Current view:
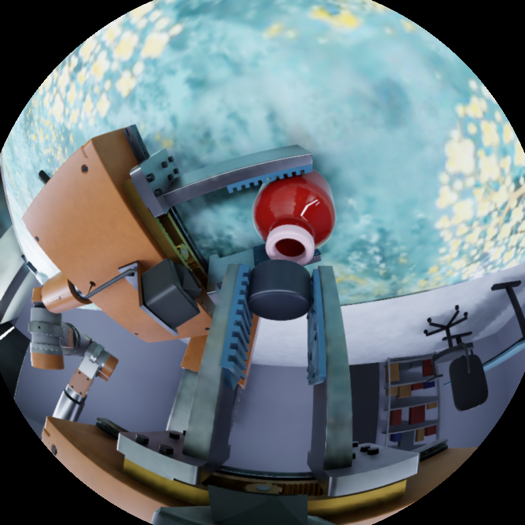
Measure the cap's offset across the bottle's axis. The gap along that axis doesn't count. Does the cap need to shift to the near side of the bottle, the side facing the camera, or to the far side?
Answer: near
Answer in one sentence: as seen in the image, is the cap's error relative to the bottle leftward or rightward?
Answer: Its error is leftward.
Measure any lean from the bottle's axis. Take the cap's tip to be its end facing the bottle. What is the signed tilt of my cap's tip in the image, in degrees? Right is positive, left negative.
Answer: -6°
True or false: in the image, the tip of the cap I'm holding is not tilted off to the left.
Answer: False
